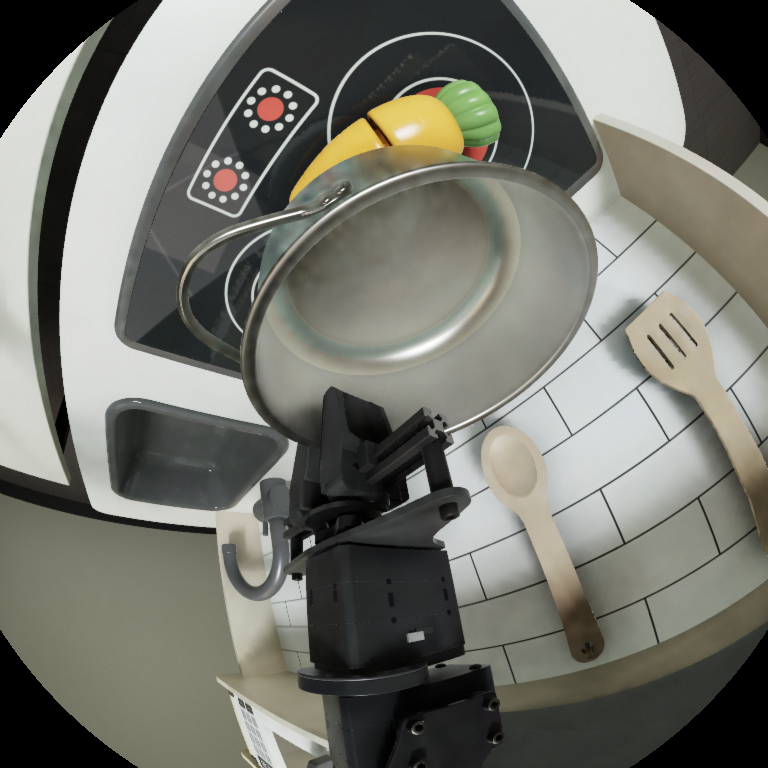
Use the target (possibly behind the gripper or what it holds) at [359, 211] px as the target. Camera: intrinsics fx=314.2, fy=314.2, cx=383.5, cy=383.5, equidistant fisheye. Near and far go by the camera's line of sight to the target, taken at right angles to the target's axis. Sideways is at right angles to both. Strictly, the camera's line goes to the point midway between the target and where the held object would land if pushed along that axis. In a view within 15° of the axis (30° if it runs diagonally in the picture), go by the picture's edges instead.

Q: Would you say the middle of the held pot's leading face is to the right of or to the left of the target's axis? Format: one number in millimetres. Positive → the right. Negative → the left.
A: 0.2

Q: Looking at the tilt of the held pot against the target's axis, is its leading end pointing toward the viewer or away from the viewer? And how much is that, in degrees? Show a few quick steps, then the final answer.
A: Leading end at [394, 269]
50 mm back along its center line: [444, 355]
If it were straight, that would be at [441, 354]
The difference has a component of 2.8 px away from the viewer
At about 1.87 px/mm, that's 2.8 / 1.87 = 1.5 mm
Its tail end leans asin(1.5 / 50) = 2° that way, so its leading end points toward the viewer
=> Toward, 2 deg

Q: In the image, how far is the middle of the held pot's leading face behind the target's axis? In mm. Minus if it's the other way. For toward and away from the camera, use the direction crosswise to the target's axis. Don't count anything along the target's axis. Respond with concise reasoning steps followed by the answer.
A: Leading end at [394, 269], target at [359, 211]
Gap along the axis ≈ 39.0 mm
Pushed straight on, it lands at [372, 231]
Its miss has a component of 24.2 px away from the viewer
Scale that way ≈ 1.73 px/mm
Offset = 24.2 / 1.73 = 14.0 mm
=> 14.0

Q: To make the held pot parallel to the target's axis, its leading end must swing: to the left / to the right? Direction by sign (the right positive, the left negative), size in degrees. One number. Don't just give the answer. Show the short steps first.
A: Leading end at [394, 269]
50 mm back along its center line: [444, 355]
If it were straight, that would be at [441, 354]
The difference has a component of 2.1 px to the right
At about 3.16 px/mm, that's 2.1 / 3.16 = 0.7 mm
Its tail end leans asin(0.7 / 50) = 1° that way, so its leading end points to the left
=> 1

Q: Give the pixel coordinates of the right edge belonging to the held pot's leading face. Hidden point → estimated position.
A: [492, 220]

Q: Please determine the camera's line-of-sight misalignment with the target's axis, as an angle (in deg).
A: 24 deg

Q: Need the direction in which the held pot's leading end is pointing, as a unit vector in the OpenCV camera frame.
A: [-0.29, -0.78, 0.56]

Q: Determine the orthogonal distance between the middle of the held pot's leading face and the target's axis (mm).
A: 14.0 mm

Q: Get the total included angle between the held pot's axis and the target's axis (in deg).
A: 2 deg
